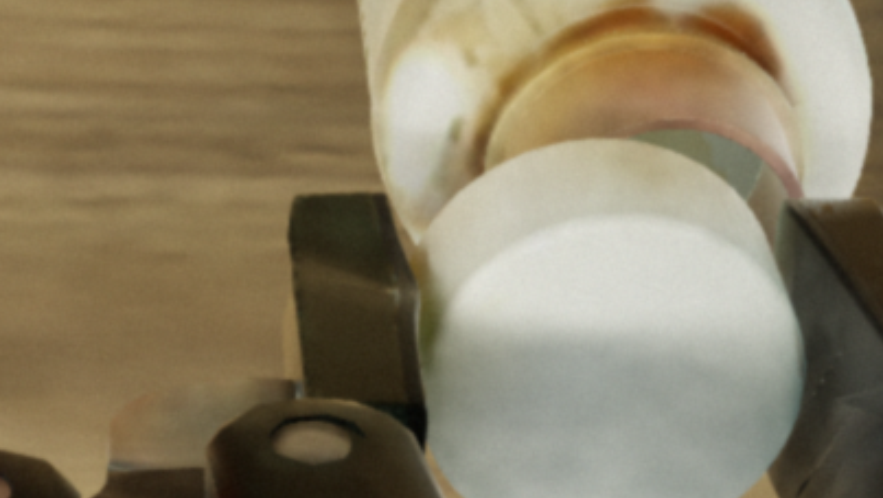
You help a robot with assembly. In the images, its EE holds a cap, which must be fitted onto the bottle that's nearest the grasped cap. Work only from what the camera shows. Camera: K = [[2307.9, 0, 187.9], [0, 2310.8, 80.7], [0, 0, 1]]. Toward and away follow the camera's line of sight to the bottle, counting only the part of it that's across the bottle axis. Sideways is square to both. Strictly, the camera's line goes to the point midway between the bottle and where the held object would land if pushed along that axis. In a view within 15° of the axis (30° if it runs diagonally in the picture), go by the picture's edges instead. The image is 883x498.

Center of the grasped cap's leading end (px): (586, 304)
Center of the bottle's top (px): (667, 245)
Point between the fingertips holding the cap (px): (572, 310)
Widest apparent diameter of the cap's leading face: 379 px
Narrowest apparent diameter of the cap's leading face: 323 px
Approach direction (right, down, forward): [0.01, -0.41, 0.91]
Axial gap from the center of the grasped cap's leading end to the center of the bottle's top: 13.2 mm
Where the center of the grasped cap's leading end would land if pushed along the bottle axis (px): (561, 219)
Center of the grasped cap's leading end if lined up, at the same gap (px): (700, 332)
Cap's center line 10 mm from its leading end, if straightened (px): (607, 378)
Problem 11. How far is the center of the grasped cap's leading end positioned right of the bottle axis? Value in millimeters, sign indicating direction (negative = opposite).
-7.1
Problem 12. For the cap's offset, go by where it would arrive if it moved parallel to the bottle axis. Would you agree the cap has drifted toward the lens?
Yes
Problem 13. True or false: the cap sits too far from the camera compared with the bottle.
False
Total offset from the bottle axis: 8.7 mm
